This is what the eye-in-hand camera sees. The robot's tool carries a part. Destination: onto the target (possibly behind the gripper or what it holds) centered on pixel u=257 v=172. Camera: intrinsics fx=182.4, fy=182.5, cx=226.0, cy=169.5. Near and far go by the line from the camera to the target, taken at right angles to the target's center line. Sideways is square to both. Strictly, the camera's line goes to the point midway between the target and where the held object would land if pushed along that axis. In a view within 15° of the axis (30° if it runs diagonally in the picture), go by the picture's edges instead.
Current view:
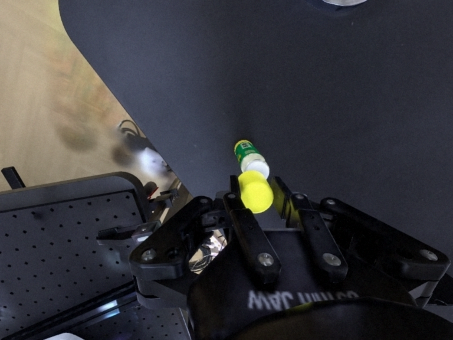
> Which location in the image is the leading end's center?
(251, 184)
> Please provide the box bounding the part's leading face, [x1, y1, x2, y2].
[235, 170, 266, 198]
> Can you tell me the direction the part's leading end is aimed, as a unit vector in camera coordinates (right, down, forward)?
[-0.03, -0.34, 0.94]
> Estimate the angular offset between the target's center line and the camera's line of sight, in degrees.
24
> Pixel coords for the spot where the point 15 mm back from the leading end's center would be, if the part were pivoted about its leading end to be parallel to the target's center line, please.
(253, 191)
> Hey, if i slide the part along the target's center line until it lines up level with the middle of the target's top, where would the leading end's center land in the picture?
(249, 180)
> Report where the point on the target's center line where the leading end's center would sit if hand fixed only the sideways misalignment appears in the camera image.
(259, 176)
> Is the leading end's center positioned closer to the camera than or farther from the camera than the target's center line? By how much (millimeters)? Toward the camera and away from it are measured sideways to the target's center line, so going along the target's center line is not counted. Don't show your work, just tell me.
4.0 mm farther
